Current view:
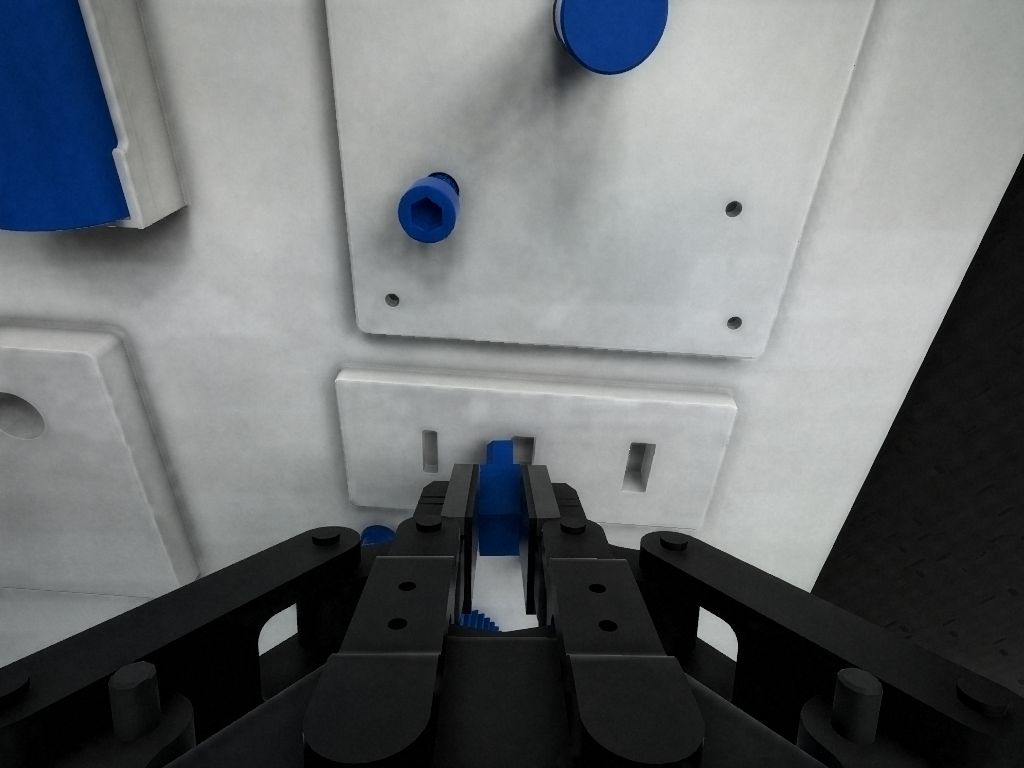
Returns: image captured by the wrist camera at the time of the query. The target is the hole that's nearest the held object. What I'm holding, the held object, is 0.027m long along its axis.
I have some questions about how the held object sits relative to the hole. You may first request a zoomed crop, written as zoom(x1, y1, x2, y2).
zoom(400, 320, 600, 520)
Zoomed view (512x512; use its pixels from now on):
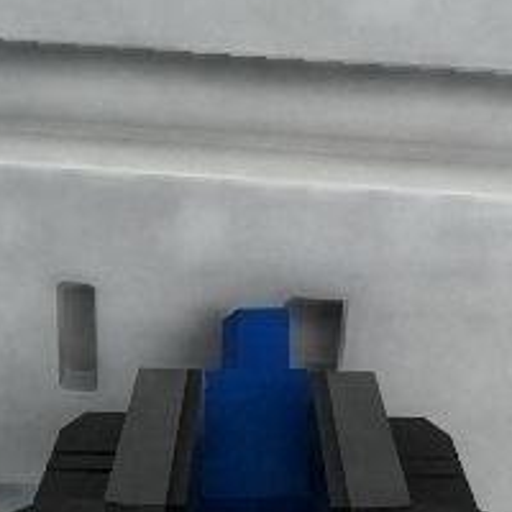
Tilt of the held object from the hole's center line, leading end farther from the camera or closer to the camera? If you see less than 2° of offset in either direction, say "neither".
closer
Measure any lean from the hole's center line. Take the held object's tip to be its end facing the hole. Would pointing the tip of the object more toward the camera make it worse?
Yes
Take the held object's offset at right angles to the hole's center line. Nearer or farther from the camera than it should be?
nearer
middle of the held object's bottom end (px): (256, 353)
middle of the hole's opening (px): (301, 360)
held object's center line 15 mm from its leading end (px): (255, 460)
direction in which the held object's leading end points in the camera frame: [-0.01, -0.70, 0.71]
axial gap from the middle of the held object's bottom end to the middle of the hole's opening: 3.0 mm
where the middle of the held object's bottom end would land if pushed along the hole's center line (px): (258, 337)
